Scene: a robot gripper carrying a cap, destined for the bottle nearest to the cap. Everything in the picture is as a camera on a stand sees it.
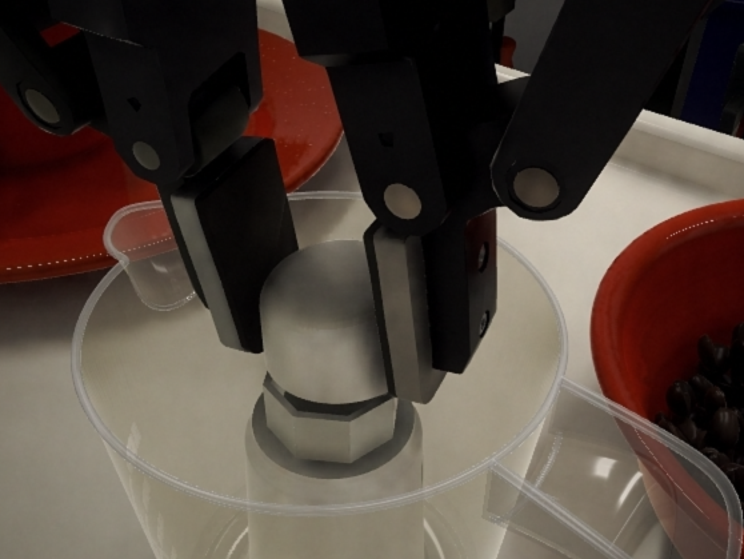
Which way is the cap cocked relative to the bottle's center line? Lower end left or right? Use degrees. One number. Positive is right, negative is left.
7

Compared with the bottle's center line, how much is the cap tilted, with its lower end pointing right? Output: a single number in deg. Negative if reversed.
7

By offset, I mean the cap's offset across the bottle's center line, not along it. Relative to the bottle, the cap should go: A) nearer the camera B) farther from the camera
A

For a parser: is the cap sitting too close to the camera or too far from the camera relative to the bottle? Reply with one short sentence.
It is too far from the camera.
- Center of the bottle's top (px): [332, 371]
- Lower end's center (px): [347, 341]
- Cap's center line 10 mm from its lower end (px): [340, 302]
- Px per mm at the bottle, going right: 5.3
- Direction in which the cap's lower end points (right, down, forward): [0.07, 0.75, 0.66]
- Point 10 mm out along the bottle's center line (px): [331, 331]
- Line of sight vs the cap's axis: 48°
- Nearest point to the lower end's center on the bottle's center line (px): [332, 361]
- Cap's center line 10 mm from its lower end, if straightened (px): [346, 301]
